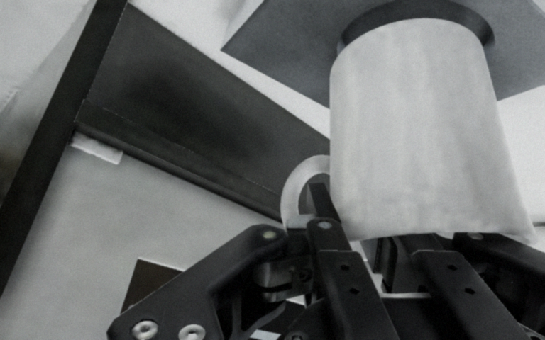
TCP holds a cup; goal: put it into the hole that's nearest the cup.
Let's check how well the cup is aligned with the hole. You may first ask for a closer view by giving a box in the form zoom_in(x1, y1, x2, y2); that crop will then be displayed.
zoom_in(205, 0, 545, 340)
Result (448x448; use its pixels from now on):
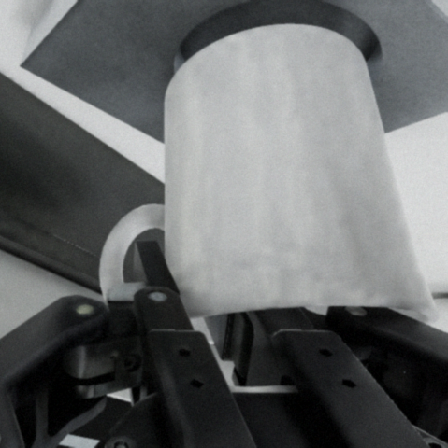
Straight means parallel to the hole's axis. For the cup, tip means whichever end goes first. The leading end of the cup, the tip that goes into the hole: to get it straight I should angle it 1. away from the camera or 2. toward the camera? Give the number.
1
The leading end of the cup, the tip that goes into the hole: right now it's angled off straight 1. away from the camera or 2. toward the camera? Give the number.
2
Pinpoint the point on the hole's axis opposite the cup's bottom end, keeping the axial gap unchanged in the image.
(269, 92)
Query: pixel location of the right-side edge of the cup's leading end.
(355, 70)
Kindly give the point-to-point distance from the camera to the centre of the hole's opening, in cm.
19.7 cm
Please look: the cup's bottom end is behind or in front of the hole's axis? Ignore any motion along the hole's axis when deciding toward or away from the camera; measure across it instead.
in front
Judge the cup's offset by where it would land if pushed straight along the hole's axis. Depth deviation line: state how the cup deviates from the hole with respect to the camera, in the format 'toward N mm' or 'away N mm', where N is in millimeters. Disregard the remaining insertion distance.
toward 4.7 mm
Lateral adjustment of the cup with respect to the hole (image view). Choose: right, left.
Right
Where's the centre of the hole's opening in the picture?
(270, 72)
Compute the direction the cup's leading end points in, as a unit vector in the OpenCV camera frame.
[0.01, -0.94, 0.35]
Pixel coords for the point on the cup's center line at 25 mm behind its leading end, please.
(266, 149)
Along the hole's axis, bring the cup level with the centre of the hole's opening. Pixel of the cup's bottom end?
(260, 63)
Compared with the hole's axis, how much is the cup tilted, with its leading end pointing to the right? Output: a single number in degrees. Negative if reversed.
-10
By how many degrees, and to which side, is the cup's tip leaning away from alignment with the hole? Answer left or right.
10 degrees, left
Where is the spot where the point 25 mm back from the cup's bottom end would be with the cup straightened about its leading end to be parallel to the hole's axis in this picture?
(252, 147)
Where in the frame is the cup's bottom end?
(258, 83)
